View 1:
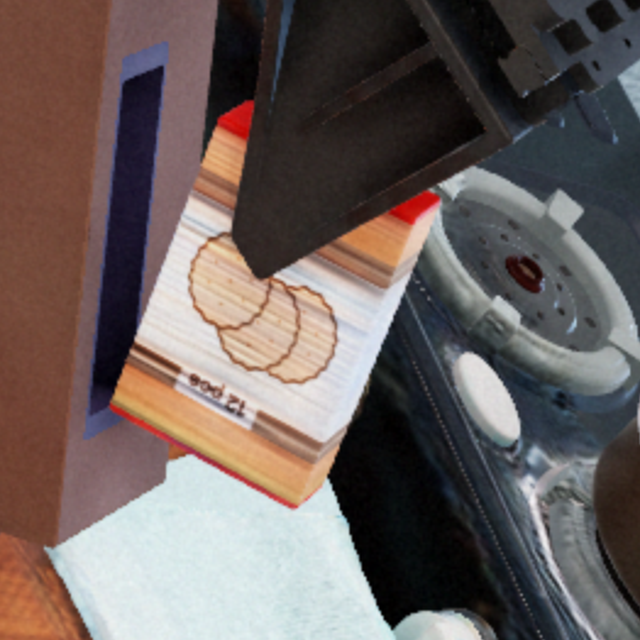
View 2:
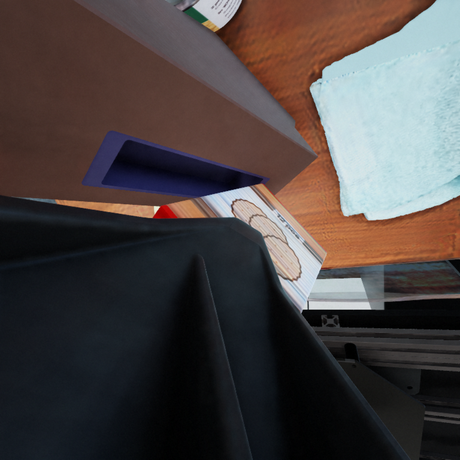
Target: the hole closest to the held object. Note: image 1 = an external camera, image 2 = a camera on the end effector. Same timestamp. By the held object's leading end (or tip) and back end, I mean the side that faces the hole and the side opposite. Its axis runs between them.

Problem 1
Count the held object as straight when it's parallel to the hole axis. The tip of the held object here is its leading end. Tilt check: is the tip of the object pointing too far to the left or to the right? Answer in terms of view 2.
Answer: left
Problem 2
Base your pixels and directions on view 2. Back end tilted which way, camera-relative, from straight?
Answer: Away from the camera.
